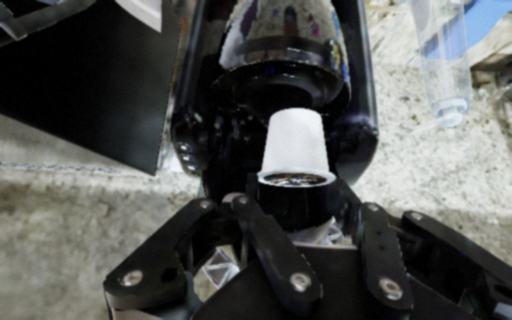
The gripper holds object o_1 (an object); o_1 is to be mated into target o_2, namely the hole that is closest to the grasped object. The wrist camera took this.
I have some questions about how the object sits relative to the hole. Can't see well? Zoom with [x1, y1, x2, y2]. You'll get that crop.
[200, 60, 370, 230]
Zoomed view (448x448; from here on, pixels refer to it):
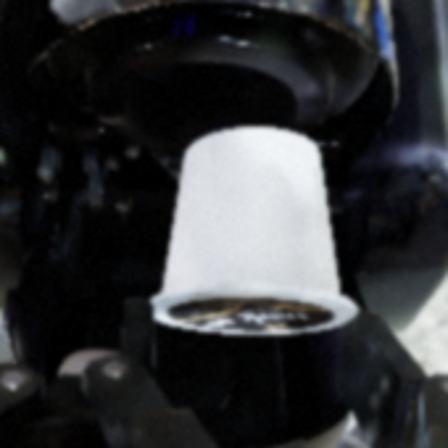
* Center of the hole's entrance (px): [206, 110]
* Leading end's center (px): [251, 159]
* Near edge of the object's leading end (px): [254, 127]
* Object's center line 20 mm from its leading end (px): [250, 229]
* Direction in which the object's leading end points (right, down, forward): [0.05, -0.96, 0.27]

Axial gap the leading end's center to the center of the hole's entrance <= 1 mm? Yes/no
No
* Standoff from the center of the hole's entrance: 9.9 mm
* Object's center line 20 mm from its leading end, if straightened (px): [249, 229]
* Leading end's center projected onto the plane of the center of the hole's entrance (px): [252, 125]

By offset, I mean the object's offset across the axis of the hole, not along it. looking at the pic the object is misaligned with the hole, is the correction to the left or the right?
to the left

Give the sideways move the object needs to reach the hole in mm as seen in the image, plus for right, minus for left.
-12.3 mm

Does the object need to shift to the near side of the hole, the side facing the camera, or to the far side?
near

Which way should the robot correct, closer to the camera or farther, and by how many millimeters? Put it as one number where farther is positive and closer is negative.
-8.2 mm

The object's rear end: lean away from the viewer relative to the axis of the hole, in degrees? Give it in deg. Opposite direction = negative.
-2

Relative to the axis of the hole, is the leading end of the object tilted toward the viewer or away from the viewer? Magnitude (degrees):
Away, 2 deg
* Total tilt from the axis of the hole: 2 deg
